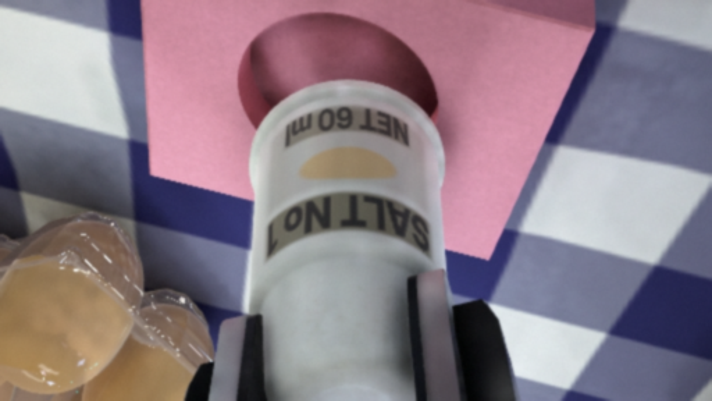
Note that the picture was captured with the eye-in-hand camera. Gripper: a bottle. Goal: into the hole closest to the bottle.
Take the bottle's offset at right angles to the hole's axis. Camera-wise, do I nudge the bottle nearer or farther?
nearer
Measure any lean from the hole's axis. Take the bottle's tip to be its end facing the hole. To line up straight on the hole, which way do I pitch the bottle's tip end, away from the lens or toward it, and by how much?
Toward the lens, 12°
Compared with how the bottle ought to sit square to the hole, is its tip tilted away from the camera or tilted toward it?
Away from the camera
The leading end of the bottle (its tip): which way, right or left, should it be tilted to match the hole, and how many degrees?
Right, 9°
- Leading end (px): (347, 164)
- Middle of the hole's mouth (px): (336, 101)
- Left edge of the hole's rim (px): (238, 70)
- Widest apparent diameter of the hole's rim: 205 px
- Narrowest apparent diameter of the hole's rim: 156 px
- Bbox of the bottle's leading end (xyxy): [250, 78, 442, 238]
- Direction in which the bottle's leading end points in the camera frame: [-0.02, -0.60, 0.80]
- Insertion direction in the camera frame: [0.19, -0.71, 0.68]
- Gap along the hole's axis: 8.2 mm
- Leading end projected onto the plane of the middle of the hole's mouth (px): (353, 141)
